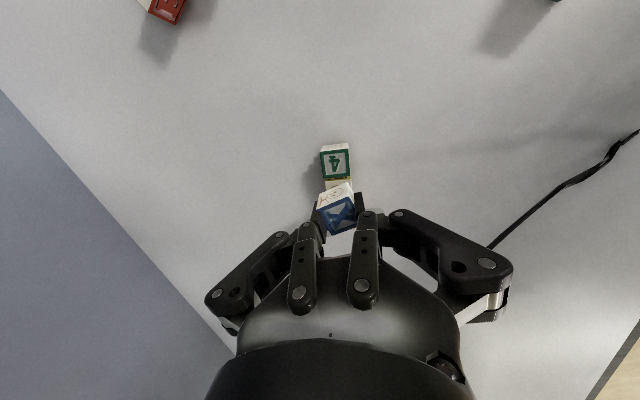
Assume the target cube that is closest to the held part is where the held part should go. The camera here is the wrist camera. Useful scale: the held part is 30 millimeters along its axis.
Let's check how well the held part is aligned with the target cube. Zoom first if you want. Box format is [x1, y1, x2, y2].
[290, 140, 390, 240]
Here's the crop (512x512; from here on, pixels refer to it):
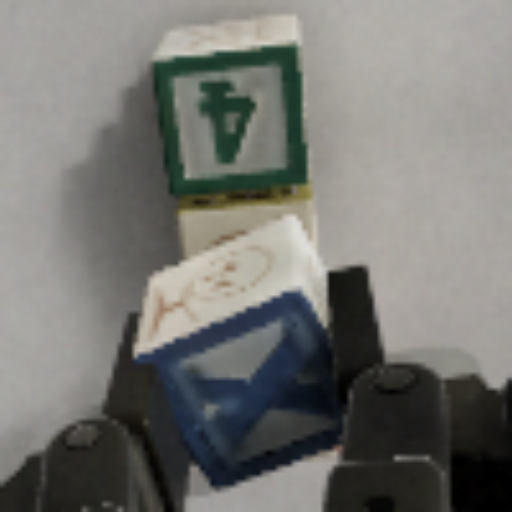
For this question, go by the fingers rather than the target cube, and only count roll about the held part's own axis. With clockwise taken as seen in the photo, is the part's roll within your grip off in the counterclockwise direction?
Yes
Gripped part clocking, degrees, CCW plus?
+13°
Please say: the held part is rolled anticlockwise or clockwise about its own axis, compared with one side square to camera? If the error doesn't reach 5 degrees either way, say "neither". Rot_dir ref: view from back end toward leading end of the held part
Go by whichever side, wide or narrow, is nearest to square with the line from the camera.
Anticlockwise
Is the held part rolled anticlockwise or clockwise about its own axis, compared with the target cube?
Anticlockwise
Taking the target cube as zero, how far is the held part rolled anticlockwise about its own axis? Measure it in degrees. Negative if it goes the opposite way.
20
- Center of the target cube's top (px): (246, 238)
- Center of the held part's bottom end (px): (255, 308)
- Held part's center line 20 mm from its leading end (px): (254, 364)
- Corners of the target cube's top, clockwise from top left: (173, 211), (313, 197), (319, 265), (183, 278)
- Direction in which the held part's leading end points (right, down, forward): [0.10, -0.46, 0.88]
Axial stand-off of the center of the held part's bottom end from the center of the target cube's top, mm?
Can't tell exactly from this far: roughly 23 to 45 mm. A closer look would settle it.
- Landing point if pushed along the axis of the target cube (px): (257, 239)
